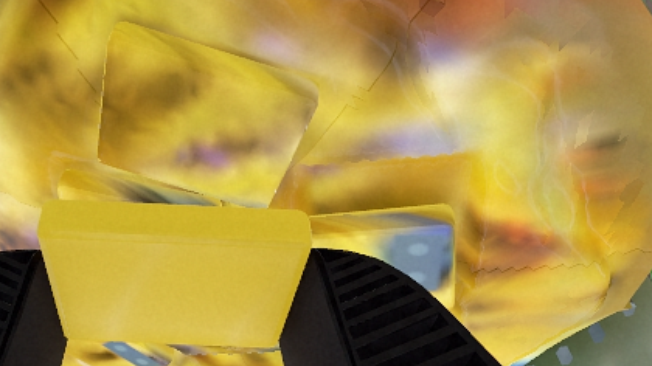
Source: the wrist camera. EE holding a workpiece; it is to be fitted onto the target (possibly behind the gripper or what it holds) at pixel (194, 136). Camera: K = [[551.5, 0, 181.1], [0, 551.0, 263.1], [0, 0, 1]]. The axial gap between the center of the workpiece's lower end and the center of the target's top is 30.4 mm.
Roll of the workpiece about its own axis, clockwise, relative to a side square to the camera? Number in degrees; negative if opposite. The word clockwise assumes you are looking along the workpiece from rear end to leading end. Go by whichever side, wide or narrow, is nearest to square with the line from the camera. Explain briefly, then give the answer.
Across its leading end, its midline runs from (56, 260) to (290, 270)
Square to the camera, that would run from (56, 259) to (290, 270)
So it's rolled about 0°
Answer: 0
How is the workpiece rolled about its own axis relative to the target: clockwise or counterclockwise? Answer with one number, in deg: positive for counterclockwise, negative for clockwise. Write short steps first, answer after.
Across its leading end, its midline runs from (56, 260) to (290, 270)
Matched to the target, that would run from (55, 248) to (285, 281)
So it's rolled about 9° counterclockwise
Answer: 9
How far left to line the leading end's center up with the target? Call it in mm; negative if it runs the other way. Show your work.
Leading end at (173, 265), target at (194, 136)
Gap along the axis ≈ 30.4 mm
Pushed straight on, it lands at (207, 149)
Its miss has a component of 16.1 px right
Scale that way ≈ 4.96 px/mm
Offset = 16.1 / 4.96 = 3.2 mm
Answer: 3.2
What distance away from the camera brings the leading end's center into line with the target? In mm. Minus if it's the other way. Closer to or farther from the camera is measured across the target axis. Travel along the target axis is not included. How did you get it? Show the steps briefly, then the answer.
Leading end at (173, 265), target at (194, 136)
Gap along the axis ≈ 30.4 mm
Pushed straight on, it lands at (207, 149)
Its miss has a component of 8.7 px farther from the camera
Scale that way ≈ 3.82 px/mm
Offset = 8.7 / 3.82 = 2.3 mm
Answer: -2.3
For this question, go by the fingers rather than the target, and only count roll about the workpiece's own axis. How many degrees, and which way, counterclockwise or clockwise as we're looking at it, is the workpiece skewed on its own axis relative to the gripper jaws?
2 degrees clockwise
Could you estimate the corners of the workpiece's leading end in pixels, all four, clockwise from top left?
(40, 194), (311, 206), (274, 319), (68, 310)
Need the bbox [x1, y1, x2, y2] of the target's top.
[94, 35, 321, 216]
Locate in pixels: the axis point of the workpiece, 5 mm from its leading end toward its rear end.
(172, 289)
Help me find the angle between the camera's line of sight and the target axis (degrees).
41°
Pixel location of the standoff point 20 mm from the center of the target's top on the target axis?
(172, 207)
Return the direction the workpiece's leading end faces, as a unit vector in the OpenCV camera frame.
[0.03, -0.80, 0.61]
